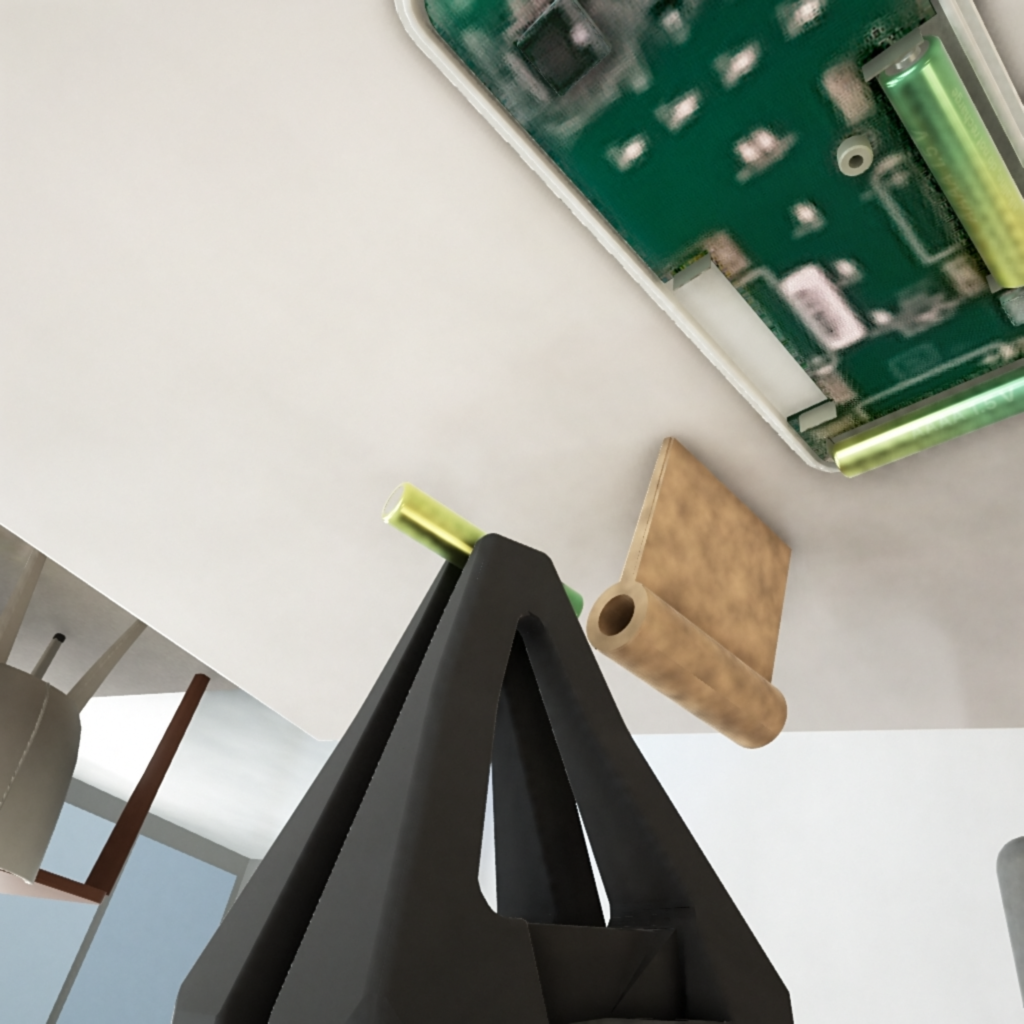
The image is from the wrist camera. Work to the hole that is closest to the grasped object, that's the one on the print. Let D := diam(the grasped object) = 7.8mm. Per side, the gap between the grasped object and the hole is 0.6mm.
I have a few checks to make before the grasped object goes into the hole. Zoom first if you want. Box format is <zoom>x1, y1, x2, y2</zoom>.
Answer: <zoom>510, 550, 660, 700</zoom>
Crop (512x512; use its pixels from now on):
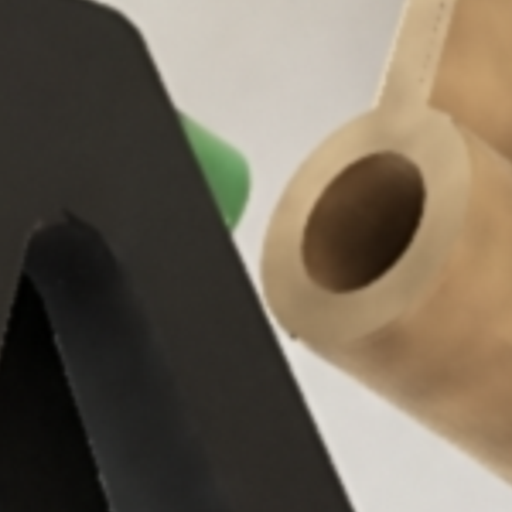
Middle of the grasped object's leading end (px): (217, 218)
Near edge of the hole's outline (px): (406, 251)
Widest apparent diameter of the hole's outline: 157 px
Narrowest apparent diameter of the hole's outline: 102 px
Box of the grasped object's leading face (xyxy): [169, 156, 267, 282]
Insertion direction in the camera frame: [0.70, 0.52, 0.49]
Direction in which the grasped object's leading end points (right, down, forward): [0.76, 0.51, 0.41]
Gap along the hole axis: 9 mm
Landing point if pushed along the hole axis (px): (320, 290)

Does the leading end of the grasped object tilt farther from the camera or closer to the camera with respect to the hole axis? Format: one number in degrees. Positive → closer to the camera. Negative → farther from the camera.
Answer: 5

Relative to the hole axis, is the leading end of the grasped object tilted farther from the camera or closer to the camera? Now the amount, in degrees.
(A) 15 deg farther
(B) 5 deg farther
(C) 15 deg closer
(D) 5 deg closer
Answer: D
